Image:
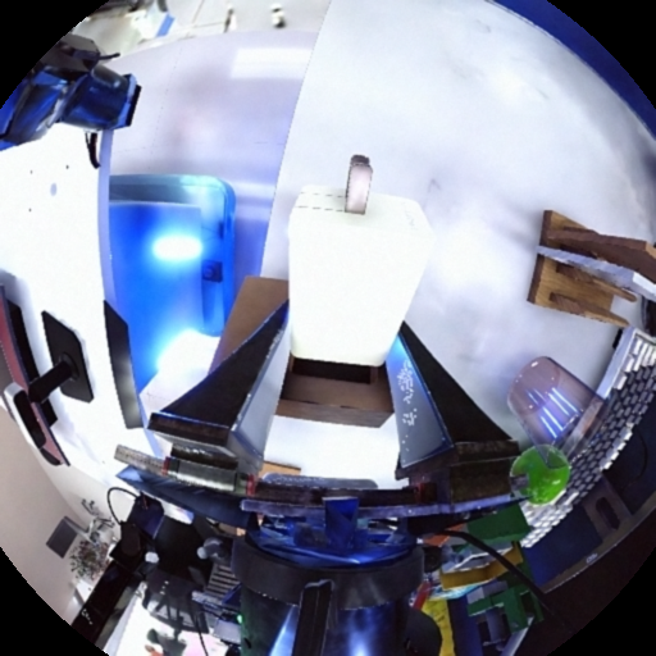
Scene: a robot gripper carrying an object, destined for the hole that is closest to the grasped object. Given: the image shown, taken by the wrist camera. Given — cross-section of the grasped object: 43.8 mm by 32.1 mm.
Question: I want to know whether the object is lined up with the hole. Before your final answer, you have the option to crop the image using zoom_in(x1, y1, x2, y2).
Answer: zoom_in(150, 60, 540, 450)
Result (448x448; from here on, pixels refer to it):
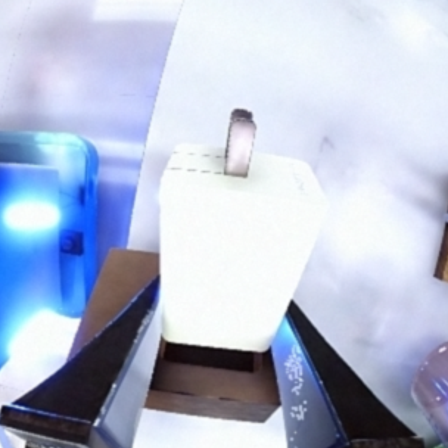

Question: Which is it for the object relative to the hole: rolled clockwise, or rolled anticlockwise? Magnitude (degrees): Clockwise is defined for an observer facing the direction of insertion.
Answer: Anticlockwise, 1.5°

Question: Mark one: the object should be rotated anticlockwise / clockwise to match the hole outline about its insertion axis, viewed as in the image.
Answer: clockwise

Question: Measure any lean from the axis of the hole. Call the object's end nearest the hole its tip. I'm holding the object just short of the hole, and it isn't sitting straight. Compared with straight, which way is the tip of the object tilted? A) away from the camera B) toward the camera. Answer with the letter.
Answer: B

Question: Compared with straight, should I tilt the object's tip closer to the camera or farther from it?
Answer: Farther from the camera.

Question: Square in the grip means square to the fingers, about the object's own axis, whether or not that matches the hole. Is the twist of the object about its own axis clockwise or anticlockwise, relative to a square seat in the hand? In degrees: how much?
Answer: Clockwise, 0.9°

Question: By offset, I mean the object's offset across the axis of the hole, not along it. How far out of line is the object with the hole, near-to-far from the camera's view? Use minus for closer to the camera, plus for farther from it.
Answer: +2 mm

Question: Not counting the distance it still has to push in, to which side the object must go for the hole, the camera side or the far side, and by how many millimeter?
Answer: To the camera side, 2 mm.
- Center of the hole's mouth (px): (213, 334)
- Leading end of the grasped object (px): (217, 316)
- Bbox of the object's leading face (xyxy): [159, 283, 270, 353]
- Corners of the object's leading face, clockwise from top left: (171, 283), (266, 294), (270, 353), (159, 341)
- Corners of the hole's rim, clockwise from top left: (170, 299), (262, 311), (261, 373), (157, 360)
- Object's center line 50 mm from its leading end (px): (237, 213)
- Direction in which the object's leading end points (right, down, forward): [-0.09, 0.65, 0.75]
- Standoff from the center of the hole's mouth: 12 mm
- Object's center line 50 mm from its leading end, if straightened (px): (237, 221)
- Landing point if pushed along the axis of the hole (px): (214, 330)
